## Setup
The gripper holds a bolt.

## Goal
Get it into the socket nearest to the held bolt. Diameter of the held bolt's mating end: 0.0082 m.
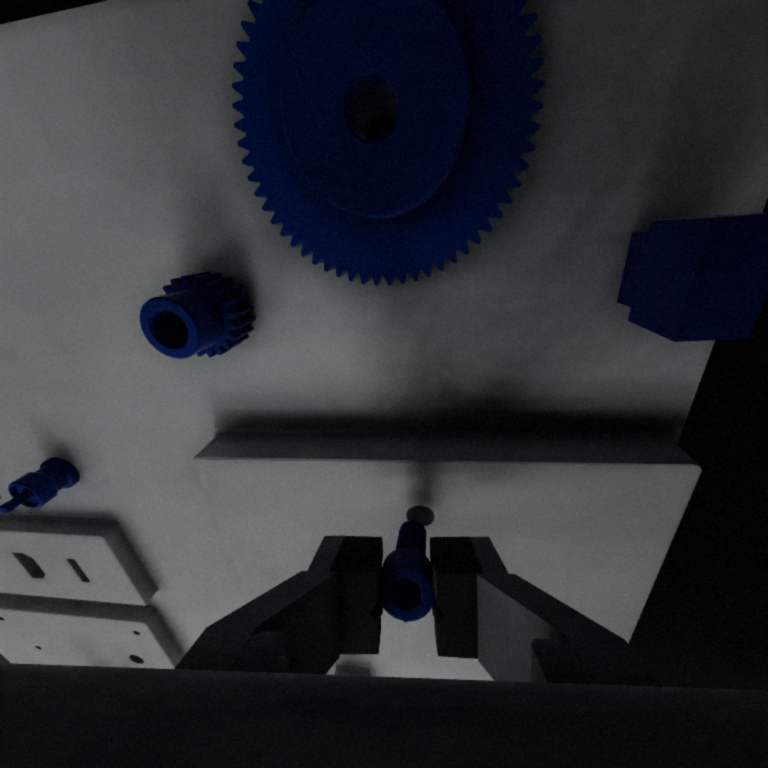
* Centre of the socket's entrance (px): [420, 516]
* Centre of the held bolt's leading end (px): [412, 532]
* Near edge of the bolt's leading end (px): [413, 519]
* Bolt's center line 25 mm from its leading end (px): [406, 585]
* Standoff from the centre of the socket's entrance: 6 mm
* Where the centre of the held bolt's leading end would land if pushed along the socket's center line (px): [413, 515]
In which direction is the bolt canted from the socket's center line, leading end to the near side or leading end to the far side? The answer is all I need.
Far side
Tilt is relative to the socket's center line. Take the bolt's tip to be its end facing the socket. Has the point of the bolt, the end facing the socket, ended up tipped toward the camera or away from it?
Away from it
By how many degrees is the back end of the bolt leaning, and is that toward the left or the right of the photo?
1.6°, toward the left.
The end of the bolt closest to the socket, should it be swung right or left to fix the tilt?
It should be swung left.
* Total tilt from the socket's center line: 23.2°
